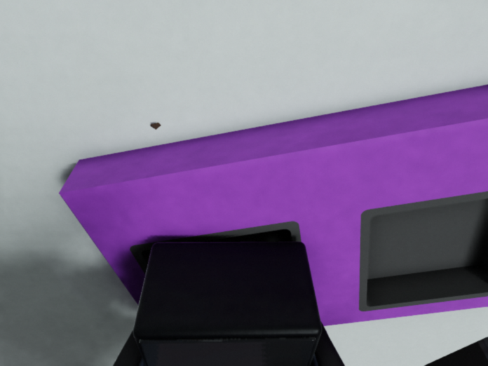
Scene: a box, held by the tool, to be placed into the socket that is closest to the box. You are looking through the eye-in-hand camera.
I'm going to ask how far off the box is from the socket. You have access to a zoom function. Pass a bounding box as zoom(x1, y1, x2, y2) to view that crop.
zoom(40, 66, 340, 366)
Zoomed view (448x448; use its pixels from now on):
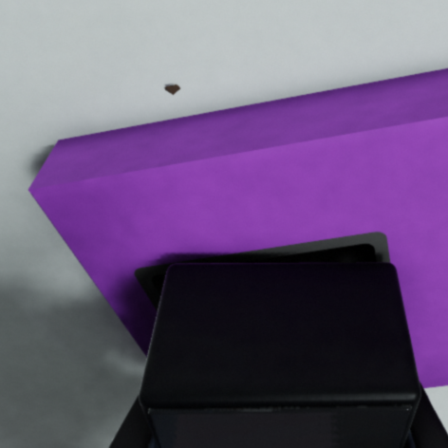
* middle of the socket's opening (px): (284, 328)
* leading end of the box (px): (283, 327)
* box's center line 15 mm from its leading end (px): (282, 387)
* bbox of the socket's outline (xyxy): [148, 242, 394, 393]
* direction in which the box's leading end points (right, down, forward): [-0.02, -0.65, 0.76]
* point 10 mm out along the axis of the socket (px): (284, 365)
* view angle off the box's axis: 57 deg
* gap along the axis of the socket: 0.23 cm
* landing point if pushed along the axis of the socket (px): (283, 318)
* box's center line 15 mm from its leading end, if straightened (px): (282, 386)
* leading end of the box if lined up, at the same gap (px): (284, 337)
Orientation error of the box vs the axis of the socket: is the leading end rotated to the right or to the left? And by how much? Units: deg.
0 deg
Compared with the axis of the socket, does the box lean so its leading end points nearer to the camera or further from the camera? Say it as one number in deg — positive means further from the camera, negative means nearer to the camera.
-1
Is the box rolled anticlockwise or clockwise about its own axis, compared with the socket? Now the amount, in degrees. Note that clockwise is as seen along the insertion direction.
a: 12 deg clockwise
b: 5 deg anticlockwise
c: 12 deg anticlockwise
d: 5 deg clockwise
a
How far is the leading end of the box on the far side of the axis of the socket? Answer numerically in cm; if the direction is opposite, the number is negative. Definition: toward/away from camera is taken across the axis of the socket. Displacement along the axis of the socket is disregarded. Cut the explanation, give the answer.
-0.41
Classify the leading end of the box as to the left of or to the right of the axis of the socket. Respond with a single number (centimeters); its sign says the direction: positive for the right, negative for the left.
-0.04
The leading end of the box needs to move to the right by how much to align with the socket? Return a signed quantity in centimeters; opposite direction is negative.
0.04
